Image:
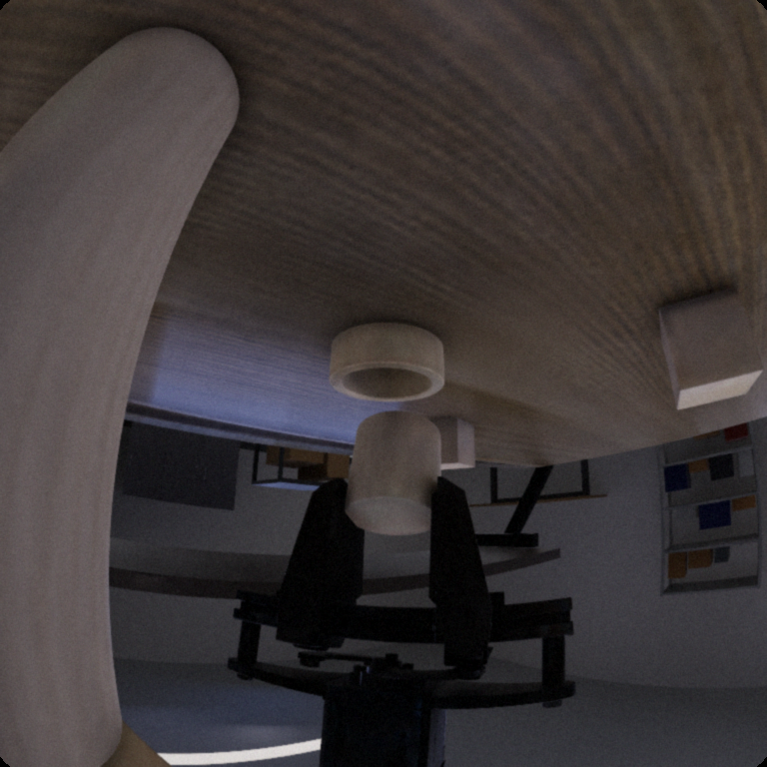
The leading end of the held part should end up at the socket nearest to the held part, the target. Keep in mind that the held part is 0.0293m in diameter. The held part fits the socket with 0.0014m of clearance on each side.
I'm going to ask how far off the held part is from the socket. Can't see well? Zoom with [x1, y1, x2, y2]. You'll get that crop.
[290, 340, 510, 560]
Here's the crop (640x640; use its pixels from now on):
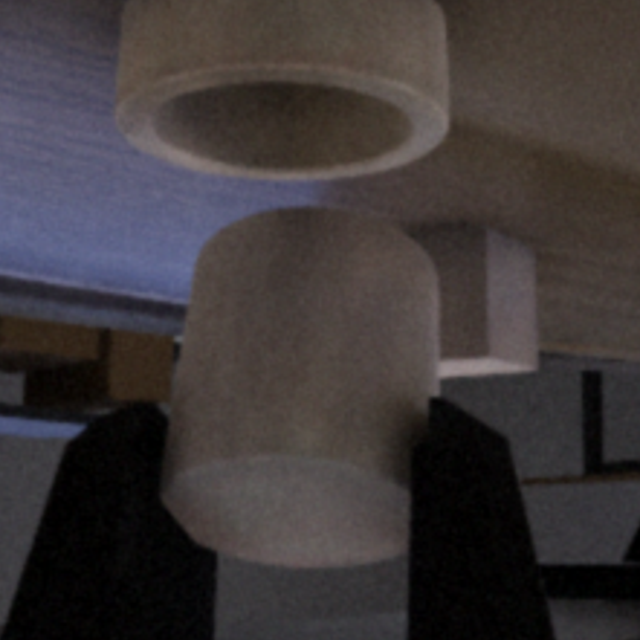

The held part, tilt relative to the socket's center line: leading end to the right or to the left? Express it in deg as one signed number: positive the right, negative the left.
3

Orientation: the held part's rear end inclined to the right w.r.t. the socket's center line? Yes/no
no

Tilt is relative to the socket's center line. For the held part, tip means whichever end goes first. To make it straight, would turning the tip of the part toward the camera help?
Yes

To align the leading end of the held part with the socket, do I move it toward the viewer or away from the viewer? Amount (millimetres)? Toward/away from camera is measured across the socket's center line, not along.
0.0 mm
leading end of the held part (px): [315, 283]
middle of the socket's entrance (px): [281, 133]
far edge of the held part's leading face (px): [310, 348]
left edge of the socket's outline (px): [150, 131]
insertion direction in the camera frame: [0.03, -0.94, 0.34]
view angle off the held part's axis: 54°
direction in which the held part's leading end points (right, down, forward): [0.09, -0.72, 0.69]
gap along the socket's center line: 19.0 mm
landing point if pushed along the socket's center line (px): [317, 134]
